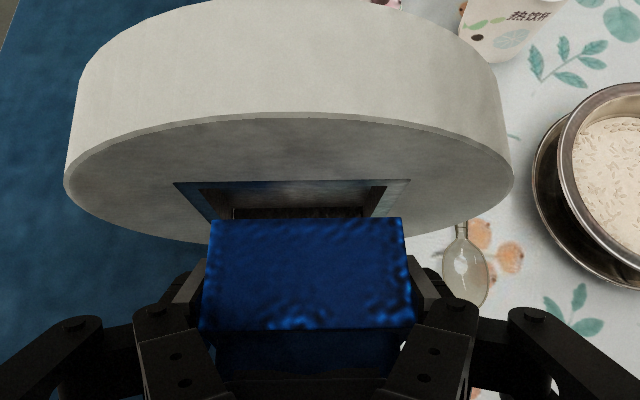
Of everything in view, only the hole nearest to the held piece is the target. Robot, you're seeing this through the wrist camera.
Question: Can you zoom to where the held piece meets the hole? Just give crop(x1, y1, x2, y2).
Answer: crop(90, 10, 480, 400)
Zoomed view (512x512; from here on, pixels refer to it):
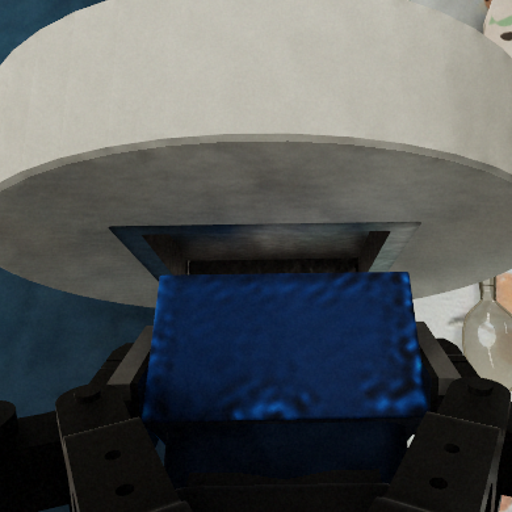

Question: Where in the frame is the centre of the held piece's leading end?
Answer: (286, 323)

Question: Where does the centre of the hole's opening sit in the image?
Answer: (270, 265)

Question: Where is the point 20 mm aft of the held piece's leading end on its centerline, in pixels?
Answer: (287, 389)

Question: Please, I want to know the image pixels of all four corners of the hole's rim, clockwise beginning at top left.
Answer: (140, 234), (391, 230), (359, 287), (185, 290)

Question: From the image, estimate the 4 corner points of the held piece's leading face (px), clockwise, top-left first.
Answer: (158, 275), (410, 271), (377, 357), (197, 360)

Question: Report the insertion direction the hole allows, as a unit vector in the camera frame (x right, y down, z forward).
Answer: [-0.03, -0.96, 0.29]

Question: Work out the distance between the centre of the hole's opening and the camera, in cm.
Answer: 17.3 cm

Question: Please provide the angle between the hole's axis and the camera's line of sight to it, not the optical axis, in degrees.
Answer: 75

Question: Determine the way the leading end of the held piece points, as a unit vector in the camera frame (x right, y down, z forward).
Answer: [-0.02, -0.86, 0.51]

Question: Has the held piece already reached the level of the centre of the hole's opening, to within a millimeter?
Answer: no

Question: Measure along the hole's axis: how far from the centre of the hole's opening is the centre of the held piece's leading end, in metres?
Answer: 0.019 m

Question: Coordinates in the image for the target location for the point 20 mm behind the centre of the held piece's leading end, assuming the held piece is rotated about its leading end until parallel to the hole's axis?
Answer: (287, 391)

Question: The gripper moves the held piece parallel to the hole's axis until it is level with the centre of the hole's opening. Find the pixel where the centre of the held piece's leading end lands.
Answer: (285, 262)

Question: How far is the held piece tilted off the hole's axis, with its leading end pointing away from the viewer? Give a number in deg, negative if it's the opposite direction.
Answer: +14

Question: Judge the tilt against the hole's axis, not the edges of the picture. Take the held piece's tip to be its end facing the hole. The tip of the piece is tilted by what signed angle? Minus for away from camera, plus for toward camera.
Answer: -14°

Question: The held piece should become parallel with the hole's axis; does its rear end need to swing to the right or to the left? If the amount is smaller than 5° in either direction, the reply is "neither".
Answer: neither

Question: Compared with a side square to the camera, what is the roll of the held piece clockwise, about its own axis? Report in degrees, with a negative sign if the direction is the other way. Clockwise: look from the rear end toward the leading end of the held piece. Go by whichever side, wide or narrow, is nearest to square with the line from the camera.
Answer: 0
